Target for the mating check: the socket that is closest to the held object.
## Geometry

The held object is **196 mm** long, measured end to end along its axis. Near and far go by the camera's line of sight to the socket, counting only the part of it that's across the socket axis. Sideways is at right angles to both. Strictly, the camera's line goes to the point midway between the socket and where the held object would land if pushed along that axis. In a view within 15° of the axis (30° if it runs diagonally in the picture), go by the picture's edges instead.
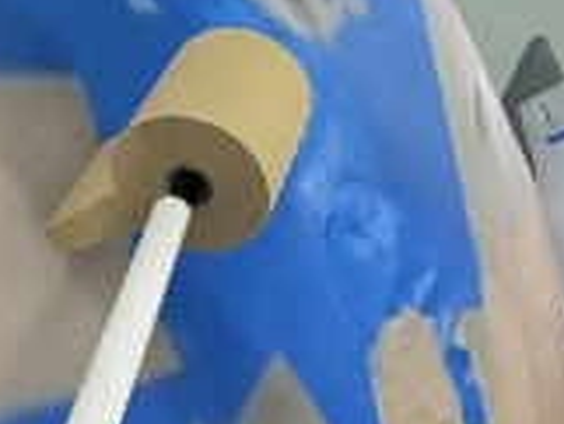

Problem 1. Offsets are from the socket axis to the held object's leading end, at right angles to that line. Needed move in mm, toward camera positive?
-1.9 mm

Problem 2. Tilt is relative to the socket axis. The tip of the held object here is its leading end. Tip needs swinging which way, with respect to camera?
Toward the camera.

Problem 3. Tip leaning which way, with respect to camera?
Away from the camera.

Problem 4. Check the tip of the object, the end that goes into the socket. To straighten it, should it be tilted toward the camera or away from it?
Toward the camera

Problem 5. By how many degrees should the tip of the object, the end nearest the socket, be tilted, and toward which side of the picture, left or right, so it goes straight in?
4.7° to the right
